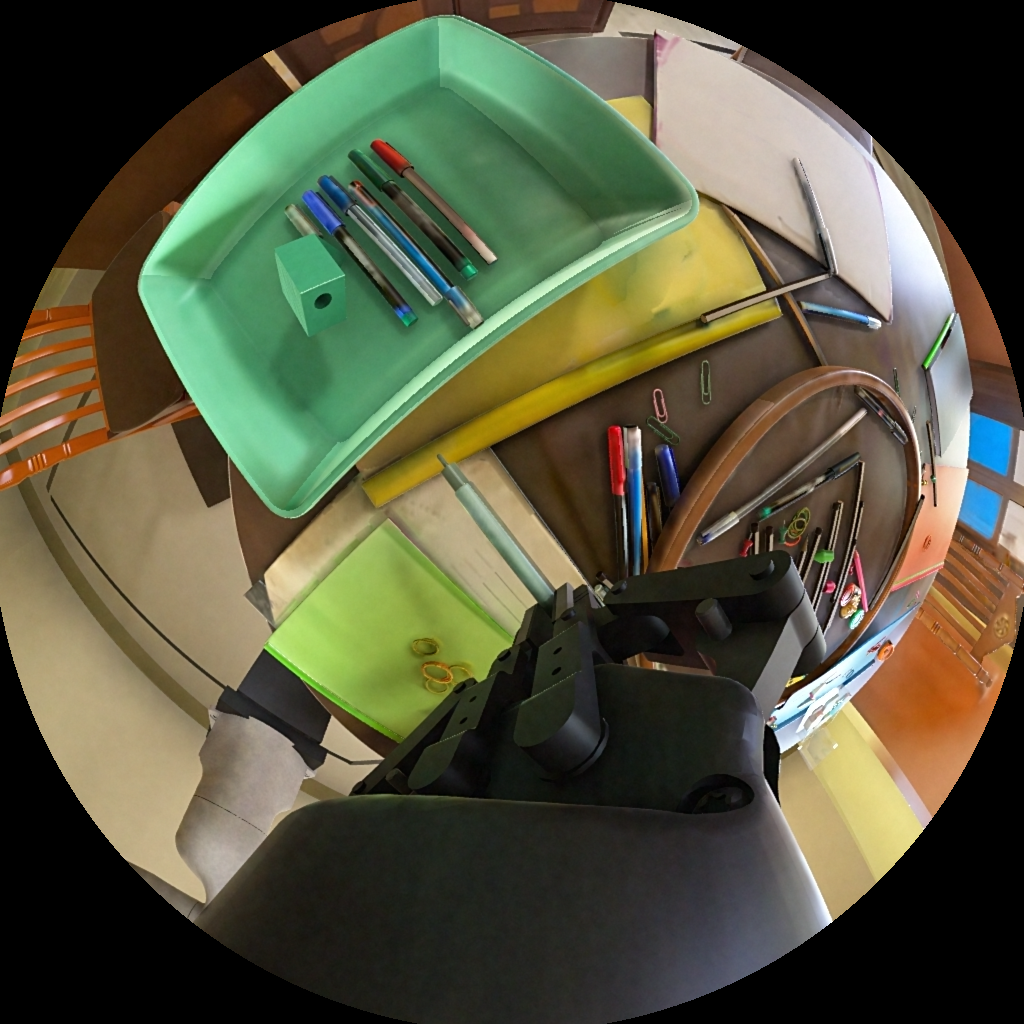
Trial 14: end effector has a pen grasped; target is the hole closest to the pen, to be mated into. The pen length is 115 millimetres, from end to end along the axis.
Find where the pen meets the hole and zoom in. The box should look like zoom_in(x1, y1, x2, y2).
zoom_in(170, 180, 500, 510)
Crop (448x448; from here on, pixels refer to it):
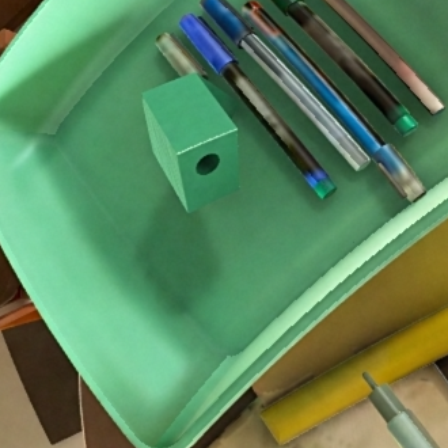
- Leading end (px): (363, 372)
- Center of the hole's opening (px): (207, 164)
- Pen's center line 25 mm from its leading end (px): (410, 434)
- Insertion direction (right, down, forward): [-0.59, -0.81, -0.03]
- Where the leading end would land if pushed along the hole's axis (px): (222, 169)

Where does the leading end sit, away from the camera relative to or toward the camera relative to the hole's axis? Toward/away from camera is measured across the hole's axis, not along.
Away

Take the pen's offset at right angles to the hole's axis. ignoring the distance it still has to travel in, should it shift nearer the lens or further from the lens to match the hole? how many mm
nearer the lens, 7.9 mm

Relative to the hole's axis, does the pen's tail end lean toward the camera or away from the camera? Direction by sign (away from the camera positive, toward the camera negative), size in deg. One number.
-3

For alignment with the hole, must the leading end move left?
Yes

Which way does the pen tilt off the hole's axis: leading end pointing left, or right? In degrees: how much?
Left, 1 degree
